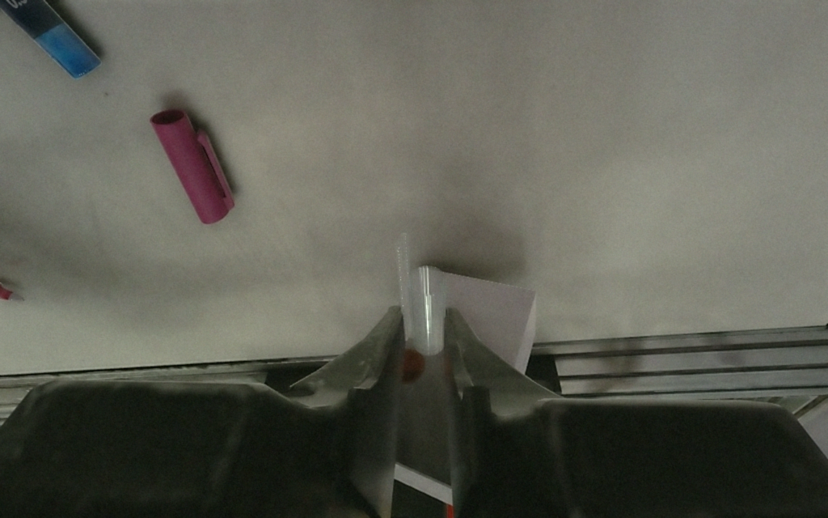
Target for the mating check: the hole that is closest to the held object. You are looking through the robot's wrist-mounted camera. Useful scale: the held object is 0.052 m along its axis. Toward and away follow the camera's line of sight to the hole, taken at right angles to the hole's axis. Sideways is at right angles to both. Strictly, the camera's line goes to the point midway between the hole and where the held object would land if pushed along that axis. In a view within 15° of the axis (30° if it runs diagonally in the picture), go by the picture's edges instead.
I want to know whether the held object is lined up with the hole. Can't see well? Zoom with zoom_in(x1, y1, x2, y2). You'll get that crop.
zoom_in(300, 190, 520, 410)
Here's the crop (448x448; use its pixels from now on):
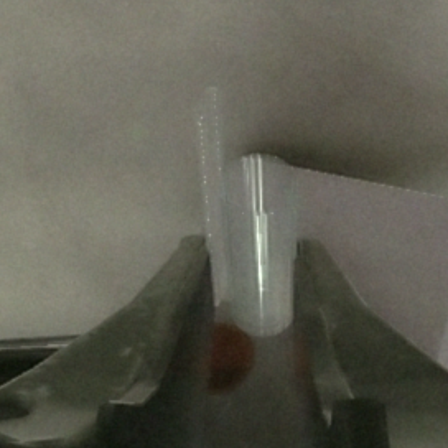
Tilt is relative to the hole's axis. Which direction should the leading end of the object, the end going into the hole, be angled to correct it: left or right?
right
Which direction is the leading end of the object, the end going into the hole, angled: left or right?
left
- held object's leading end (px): (254, 305)
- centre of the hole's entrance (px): (207, 355)
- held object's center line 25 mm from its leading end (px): (251, 223)
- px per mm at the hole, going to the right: 5.2
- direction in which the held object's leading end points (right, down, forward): [0.04, 0.68, 0.73]
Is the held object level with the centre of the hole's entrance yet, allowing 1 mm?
no
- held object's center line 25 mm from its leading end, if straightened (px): (225, 226)
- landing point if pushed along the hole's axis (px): (263, 329)
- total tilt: 10°
